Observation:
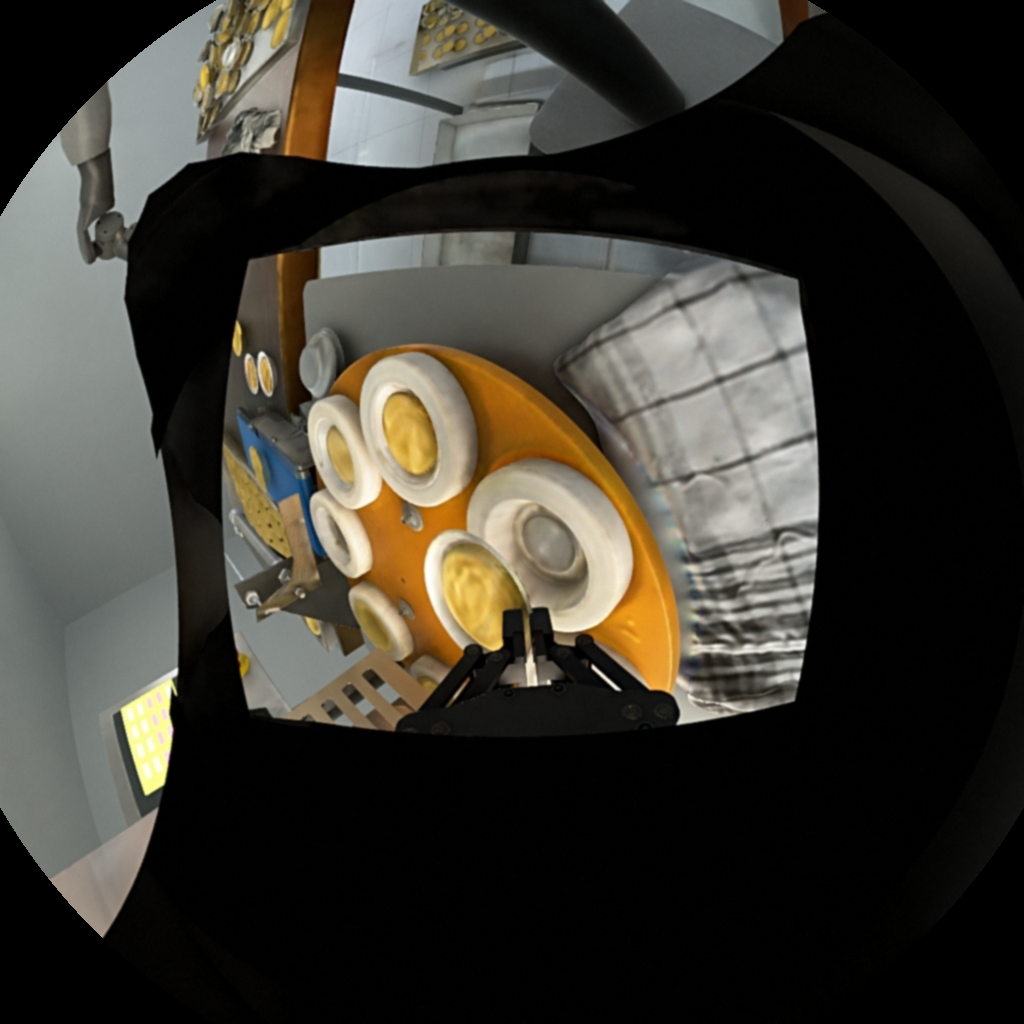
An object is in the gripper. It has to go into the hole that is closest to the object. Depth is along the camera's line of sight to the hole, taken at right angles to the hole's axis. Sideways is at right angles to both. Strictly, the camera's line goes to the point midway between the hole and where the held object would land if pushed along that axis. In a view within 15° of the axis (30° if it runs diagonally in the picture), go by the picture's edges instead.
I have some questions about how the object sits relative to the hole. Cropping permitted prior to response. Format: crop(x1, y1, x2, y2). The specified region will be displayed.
crop(420, 470, 650, 700)
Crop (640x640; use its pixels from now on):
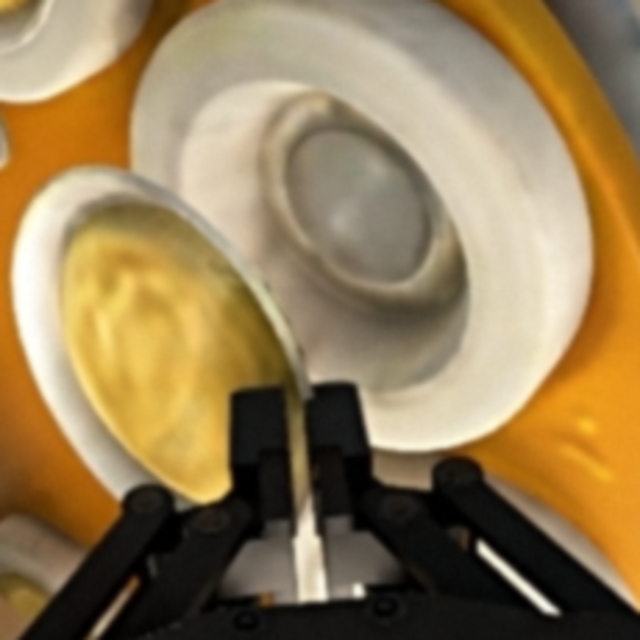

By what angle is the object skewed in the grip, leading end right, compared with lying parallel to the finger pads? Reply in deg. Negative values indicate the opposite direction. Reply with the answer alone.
43

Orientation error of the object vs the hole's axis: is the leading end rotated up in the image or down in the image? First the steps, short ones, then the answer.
Leading end at [205, 338]
10 mm back along its center line: [166, 362]
If it were straight, that would be at [167, 367]
The difference has a component of 5.2 px up in the image
At about 5.69 px/mm, that's 5.2 / 5.69 = 0.9 mm
Its tail end leans asin(0.9 / 10) = 5° that way, so its leading end points down in the image
So: down

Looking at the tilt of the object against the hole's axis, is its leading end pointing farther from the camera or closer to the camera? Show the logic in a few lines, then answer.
Leading end at [205, 338]
10 mm back along its center line: [166, 362]
If it were straight, that would be at [167, 367]
The difference has a component of 1.7 px closer to the camera
At about 2.96 px/mm, that's 1.7 / 2.96 = 0.6 mm
Its tail end leans asin(0.6 / 10) = 3° that way, so its leading end points farther from the camera
So: farther

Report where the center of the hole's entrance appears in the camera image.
[316, 246]

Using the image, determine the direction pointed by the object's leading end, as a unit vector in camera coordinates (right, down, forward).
[0.65, -0.29, 0.70]

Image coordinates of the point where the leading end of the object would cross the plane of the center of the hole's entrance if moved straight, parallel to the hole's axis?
[318, 250]
